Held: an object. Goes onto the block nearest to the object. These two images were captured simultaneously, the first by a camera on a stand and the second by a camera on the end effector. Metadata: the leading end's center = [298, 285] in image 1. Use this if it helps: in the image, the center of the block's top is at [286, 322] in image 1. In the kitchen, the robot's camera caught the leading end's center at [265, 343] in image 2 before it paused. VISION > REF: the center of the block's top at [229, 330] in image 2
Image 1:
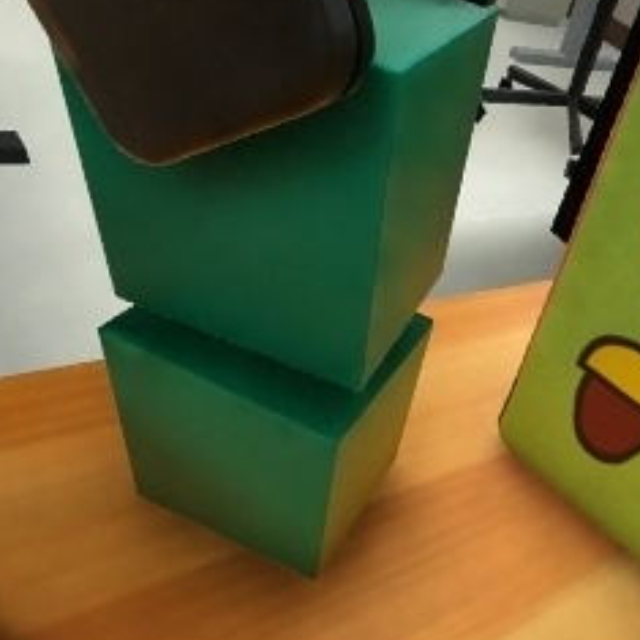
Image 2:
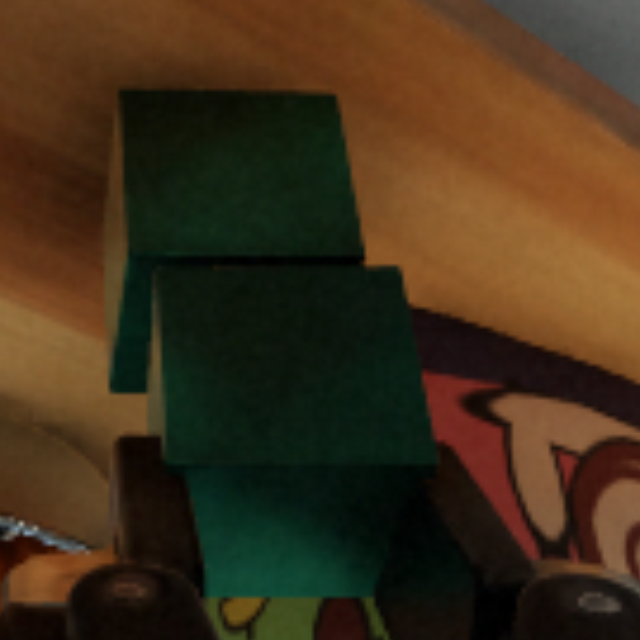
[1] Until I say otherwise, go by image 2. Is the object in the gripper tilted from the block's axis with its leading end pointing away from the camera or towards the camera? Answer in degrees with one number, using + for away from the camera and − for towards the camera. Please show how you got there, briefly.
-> Leading end at [265, 343]
20 mm back along its center line: [280, 471]
If it were straight, that would be at [281, 474]
The difference has a component of 3.9 px towards the camera
At about 4.4 px/mm, that's 3.9 / 4.4 = 0.9 mm
Its rear end leans asin(0.9 / 20) = 3° that way, so its leading end points away from the camera
=> 3
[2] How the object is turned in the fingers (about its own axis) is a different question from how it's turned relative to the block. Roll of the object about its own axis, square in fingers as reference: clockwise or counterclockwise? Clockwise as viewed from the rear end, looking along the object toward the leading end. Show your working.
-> Across its leading end, its midline runs from [150, 343] to [380, 342]
Square in the fingers, that would run from [150, 341] to [380, 344]
So it's rolled about 2° counterclockwise
=> counterclockwise
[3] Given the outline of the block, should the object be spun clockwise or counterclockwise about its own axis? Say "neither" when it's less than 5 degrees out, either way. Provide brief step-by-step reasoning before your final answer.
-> Across its leading end, its midline runs from [150, 343] to [380, 342]
Matched to the block, that would run from [150, 339] to [379, 346]
So it's rolled about 3° counterclockwise
=> neither
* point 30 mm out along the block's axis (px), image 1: [302, 19]
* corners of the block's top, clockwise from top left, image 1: [92, 326], [247, 229], [436, 318], [337, 444]
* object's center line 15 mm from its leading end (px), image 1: [300, 154]
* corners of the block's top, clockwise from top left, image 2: [126, 252], [368, 257], [319, 398], [107, 394]
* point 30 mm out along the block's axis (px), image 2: [250, 531]
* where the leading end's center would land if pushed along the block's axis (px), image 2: [263, 326]
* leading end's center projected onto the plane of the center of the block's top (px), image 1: [297, 303]
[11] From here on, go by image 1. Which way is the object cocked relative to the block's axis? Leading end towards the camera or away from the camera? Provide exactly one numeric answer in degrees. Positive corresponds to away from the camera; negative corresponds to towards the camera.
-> 0
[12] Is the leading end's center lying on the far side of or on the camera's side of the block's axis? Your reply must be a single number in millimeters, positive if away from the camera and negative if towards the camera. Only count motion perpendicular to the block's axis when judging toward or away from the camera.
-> 4.2
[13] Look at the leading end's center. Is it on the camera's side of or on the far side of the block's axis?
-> far side
